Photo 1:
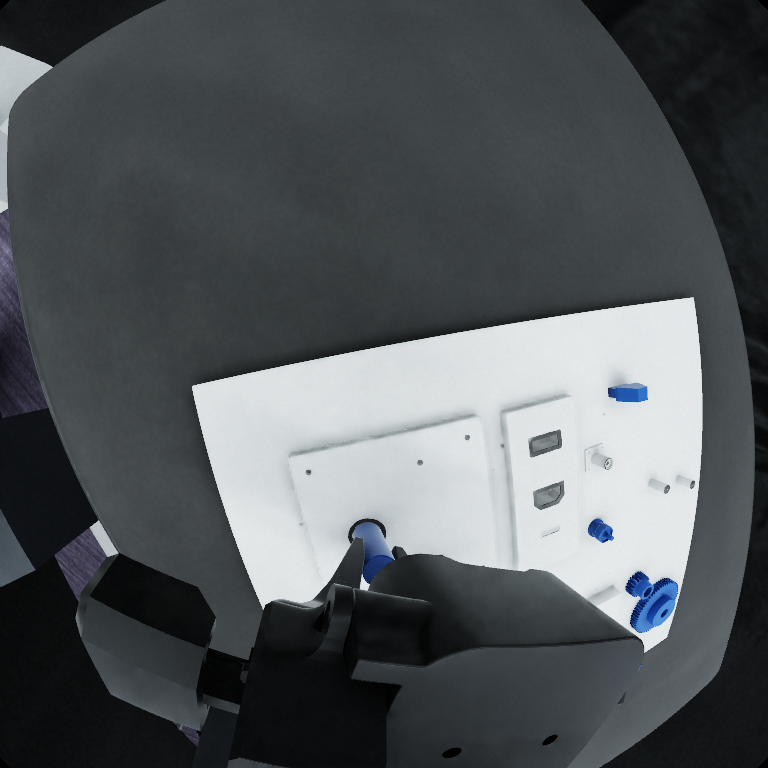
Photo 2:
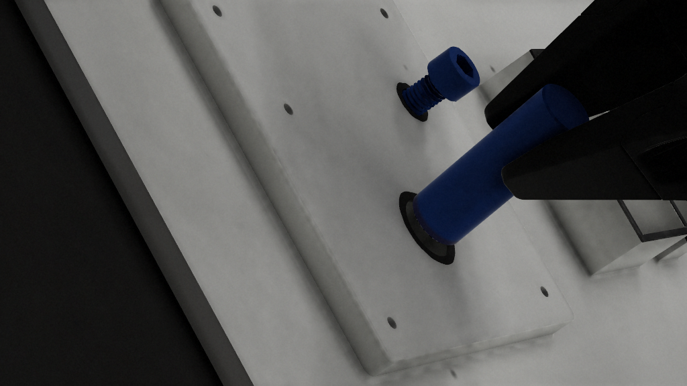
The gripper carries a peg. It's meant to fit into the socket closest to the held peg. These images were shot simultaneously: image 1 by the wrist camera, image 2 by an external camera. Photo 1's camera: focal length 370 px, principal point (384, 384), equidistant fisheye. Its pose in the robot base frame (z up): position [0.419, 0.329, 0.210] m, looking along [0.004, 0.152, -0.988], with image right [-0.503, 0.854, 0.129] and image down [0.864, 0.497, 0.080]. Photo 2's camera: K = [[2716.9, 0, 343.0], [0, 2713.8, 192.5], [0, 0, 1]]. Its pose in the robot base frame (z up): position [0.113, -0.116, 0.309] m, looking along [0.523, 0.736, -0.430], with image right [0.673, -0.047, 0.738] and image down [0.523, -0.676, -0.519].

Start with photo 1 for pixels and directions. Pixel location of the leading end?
(367, 535)

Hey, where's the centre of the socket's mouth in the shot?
(367, 535)

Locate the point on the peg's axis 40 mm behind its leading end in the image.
(377, 562)

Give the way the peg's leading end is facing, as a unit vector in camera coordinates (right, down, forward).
[-0.16, 0.07, 0.98]

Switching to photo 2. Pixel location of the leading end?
(435, 220)

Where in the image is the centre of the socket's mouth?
(427, 227)

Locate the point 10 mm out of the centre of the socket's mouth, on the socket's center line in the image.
(457, 207)

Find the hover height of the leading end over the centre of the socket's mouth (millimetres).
4.0 mm

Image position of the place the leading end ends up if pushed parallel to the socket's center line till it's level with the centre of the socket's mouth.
(423, 228)

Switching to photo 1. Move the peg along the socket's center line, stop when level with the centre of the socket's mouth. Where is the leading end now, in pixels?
(366, 531)

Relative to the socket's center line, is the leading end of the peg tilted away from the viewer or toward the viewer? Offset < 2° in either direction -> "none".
Away

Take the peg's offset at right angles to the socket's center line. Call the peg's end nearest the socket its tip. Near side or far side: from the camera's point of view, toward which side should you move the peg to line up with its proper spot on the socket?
Far side

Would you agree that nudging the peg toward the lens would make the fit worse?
Yes

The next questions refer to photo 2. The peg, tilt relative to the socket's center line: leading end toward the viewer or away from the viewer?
Away

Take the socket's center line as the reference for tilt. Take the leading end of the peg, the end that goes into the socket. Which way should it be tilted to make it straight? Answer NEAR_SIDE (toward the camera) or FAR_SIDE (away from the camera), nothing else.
NEAR_SIDE
